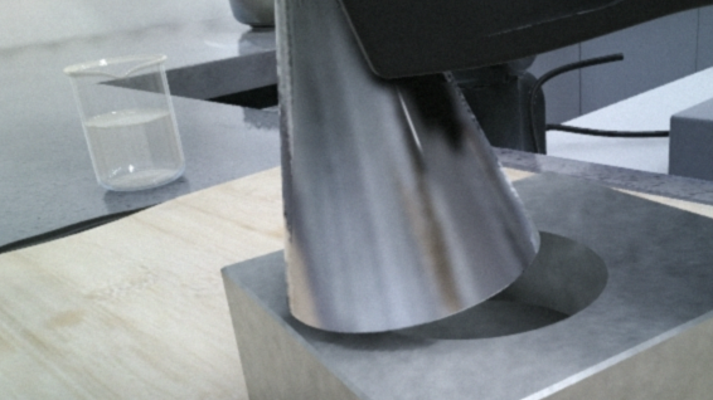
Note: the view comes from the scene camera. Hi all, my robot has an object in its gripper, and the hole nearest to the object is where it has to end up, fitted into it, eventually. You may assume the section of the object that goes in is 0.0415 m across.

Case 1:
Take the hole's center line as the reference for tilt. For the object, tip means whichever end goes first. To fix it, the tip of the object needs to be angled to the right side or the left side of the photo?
It needs to be angled to the left side.

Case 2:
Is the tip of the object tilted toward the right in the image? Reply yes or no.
yes

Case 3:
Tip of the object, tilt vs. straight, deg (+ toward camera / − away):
-2°

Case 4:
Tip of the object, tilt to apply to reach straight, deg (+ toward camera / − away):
2°

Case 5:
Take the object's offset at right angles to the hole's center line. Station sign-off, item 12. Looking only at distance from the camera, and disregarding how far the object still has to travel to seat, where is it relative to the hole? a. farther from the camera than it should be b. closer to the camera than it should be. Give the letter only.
b

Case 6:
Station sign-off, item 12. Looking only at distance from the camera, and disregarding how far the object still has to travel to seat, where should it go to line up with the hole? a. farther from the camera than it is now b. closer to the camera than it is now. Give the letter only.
a

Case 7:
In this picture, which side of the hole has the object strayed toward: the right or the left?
It has strayed toward the left.

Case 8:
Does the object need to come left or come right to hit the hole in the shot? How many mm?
Right, 9.8 mm

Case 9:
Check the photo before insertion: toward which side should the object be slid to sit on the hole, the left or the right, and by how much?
The right, 9.8 mm
